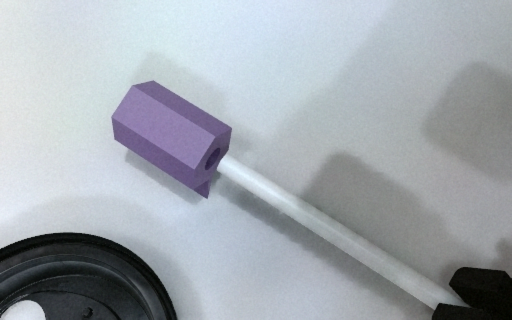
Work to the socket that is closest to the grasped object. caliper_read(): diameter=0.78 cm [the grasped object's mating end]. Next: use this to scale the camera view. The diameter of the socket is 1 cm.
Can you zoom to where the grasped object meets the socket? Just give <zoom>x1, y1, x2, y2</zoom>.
<zoom>180, 110, 280, 210</zoom>
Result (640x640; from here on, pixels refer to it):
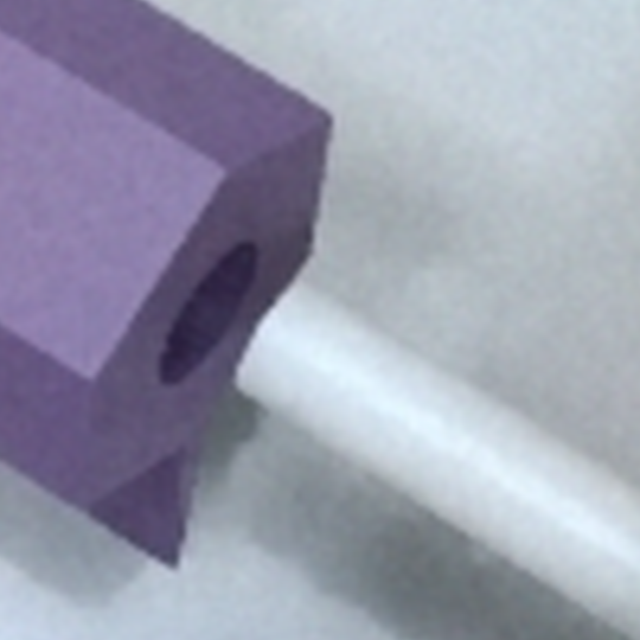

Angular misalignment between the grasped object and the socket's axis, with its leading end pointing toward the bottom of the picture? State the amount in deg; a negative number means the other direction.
-1
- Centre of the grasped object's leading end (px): (272, 333)
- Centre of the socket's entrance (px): (209, 313)
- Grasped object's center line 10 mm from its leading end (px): (414, 424)
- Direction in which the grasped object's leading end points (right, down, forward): [-0.83, -0.52, 0.19]
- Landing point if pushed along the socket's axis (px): (211, 296)
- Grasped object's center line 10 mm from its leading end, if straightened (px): (414, 422)
